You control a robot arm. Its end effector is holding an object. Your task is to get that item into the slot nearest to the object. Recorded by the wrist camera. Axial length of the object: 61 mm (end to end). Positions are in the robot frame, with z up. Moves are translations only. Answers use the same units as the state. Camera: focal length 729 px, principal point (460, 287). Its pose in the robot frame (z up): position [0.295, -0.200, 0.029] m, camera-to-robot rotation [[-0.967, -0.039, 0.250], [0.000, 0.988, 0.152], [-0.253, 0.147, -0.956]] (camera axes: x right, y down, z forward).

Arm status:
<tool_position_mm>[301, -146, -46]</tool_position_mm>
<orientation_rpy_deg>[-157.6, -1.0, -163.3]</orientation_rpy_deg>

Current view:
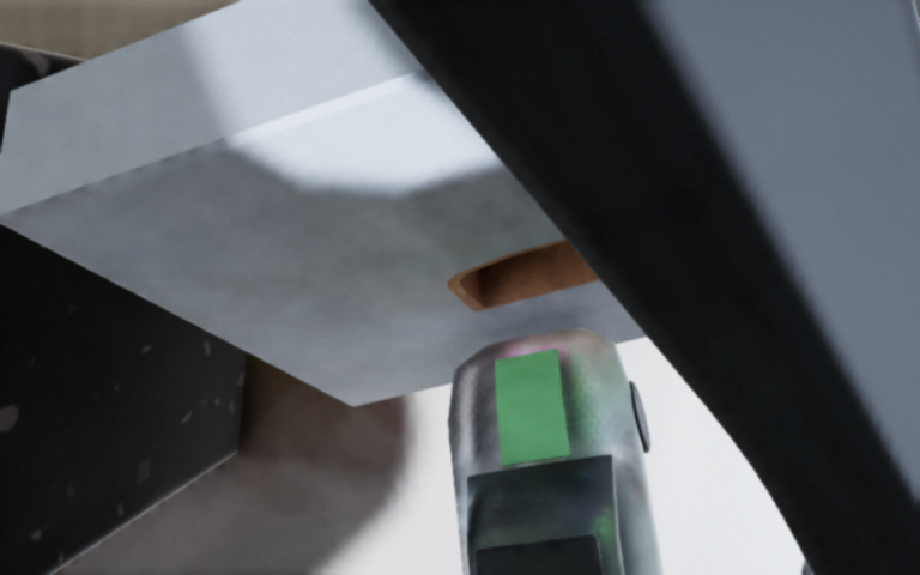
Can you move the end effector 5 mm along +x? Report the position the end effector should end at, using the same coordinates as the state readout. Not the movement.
[306, -146, -46]
